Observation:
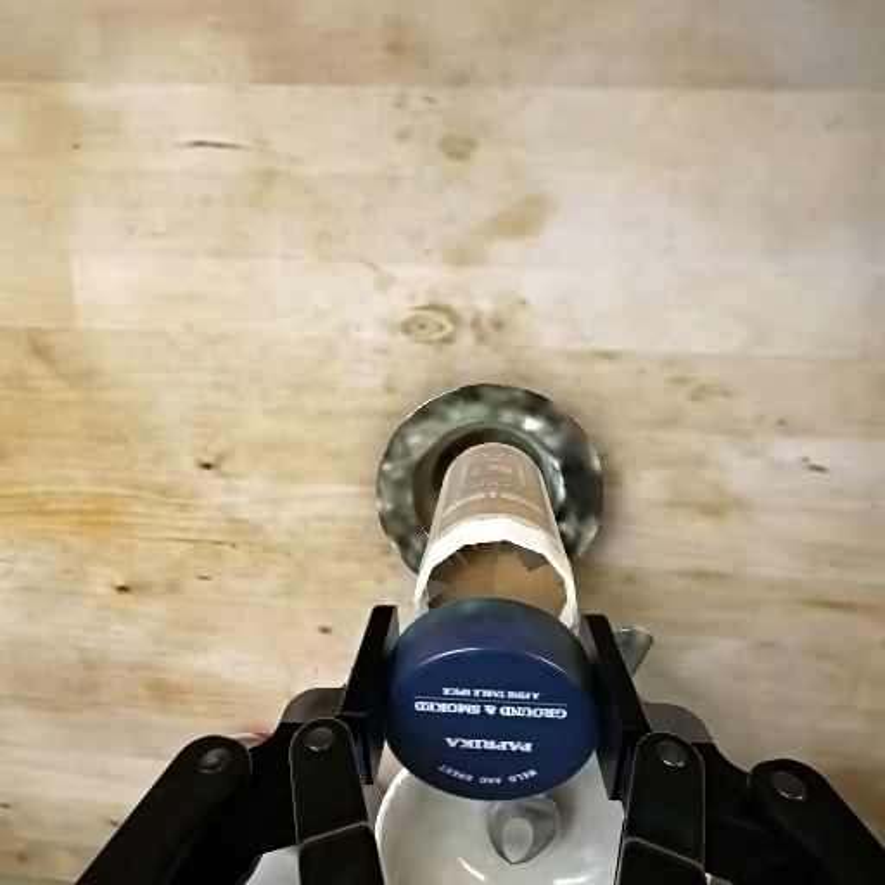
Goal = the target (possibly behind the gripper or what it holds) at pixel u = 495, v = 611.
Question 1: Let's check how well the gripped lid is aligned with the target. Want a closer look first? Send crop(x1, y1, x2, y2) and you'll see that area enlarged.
crop(260, 430, 650, 820)
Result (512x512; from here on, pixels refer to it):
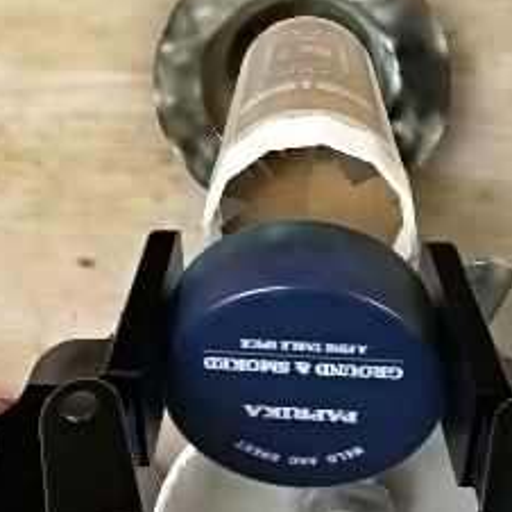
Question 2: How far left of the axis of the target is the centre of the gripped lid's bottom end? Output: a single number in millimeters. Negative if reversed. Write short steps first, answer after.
Leading end at [300, 325], target at [309, 238]
Gap along the axis ≈ 14.0 mm
Pushed straight on, it lands at [299, 282]
Its miss has a component of 10.7 px left
Scale that way ≈ 4.7 px/mm
Offset = 10.7 / 4.7 = 2.3 mm
Answer: 2.3
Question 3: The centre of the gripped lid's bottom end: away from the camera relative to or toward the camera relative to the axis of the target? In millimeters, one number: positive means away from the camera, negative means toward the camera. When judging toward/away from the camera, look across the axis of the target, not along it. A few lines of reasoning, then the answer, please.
Leading end at [300, 325], target at [309, 238]
Gap along the axis ≈ 14.0 mm
Pushed straight on, it lands at [299, 282]
Its miss has a component of 44.9 px away from the camera
Scale that way ≈ 4.2 px/mm
Offset = 44.9 / 4.2 = 10.7 mm
Answer: 10.7
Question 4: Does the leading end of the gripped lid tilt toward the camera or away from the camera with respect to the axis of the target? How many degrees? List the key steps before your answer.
Leading end at [300, 325]
10 mm back along its center line: [300, 368]
If it were straight, that would be at [300, 360]
The difference has a component of 8.1 px away from the camera
At about 4.7 px/mm, that's 8.1 / 4.7 = 1.7 mm
Its back end leans asin(1.7 / 10) = 10° that way, so its leading end points toward the camera
Answer: toward, 10°
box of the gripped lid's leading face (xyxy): [170, 219, 434, 417]
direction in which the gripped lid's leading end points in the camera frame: [0.07, -0.40, 0.91]
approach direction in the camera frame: [0.07, -0.24, 0.97]
